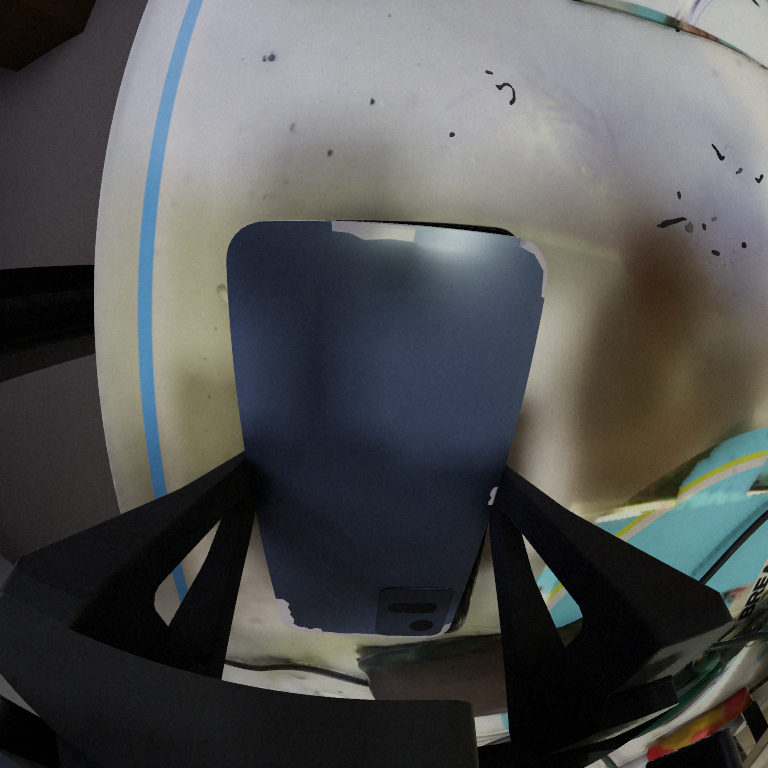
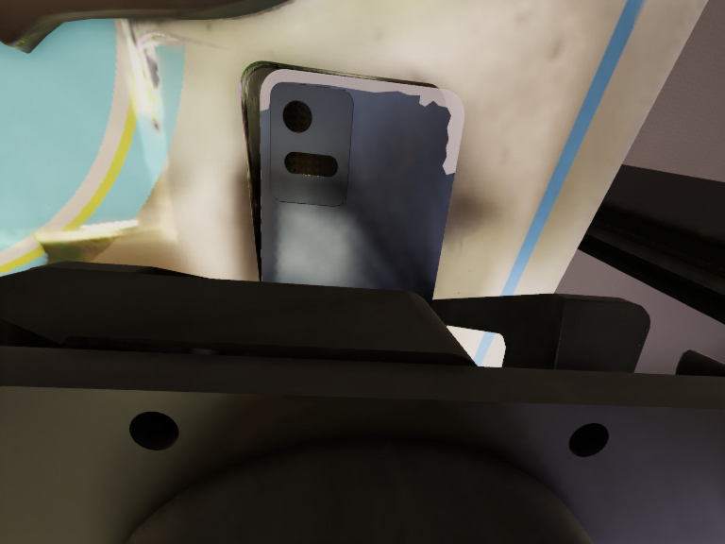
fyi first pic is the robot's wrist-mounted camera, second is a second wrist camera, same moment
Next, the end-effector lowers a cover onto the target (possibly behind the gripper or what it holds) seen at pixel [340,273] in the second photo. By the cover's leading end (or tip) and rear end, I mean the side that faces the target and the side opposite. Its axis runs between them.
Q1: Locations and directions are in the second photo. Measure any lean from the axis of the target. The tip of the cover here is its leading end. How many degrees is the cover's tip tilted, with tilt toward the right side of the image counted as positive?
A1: 5°
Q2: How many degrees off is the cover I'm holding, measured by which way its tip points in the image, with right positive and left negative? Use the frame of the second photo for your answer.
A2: 5°
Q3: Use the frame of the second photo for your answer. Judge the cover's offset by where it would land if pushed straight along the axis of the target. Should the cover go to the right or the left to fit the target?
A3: It should go to the left.
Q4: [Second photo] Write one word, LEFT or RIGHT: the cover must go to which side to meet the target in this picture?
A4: LEFT
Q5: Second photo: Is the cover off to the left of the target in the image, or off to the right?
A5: It's off to the right.
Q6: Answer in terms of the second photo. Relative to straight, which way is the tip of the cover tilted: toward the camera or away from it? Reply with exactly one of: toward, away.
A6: away
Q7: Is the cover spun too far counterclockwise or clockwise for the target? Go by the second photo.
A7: Clockwise
